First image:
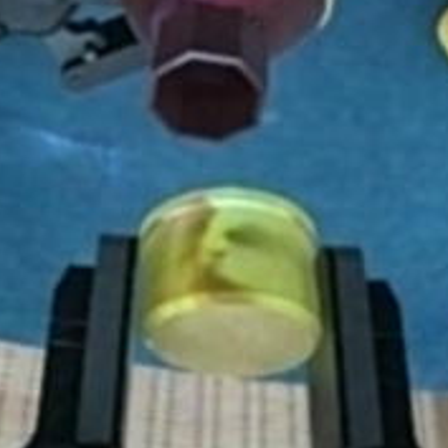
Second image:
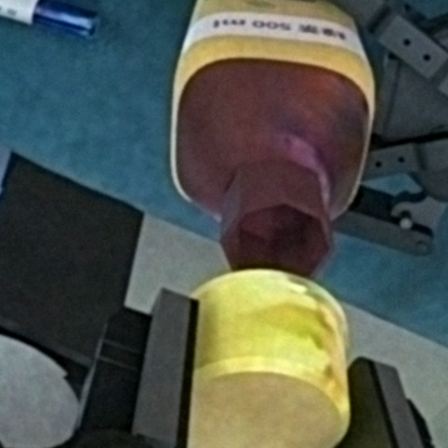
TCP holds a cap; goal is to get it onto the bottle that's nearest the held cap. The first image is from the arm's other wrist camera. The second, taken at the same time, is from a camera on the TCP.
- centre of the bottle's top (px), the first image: [205, 100]
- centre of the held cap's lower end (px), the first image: [227, 238]
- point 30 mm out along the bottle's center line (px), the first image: [197, 206]
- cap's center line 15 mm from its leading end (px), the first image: [228, 306]
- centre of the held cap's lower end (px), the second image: [261, 335]
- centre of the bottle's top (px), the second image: [278, 247]
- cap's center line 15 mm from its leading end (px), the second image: [260, 393]
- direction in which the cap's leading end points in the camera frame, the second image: [0.00, -0.61, 0.79]
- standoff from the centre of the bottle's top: 34.9 mm
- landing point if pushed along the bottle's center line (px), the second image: [259, 228]
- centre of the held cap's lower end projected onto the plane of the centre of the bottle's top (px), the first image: [232, 112]
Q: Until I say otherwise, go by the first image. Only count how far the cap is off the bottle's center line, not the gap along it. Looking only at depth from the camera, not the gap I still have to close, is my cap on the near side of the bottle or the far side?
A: It's on the far side.
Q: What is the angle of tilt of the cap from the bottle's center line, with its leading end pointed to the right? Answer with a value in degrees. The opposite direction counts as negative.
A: -2
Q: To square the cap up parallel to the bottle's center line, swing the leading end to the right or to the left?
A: right
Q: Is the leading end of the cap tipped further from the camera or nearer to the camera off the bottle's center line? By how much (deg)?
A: 1° nearer
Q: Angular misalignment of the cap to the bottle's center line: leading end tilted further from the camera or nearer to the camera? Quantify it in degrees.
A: 1° nearer
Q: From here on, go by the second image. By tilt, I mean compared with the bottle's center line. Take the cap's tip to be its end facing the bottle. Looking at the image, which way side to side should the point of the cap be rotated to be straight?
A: Left
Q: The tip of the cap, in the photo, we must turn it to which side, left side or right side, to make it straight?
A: left
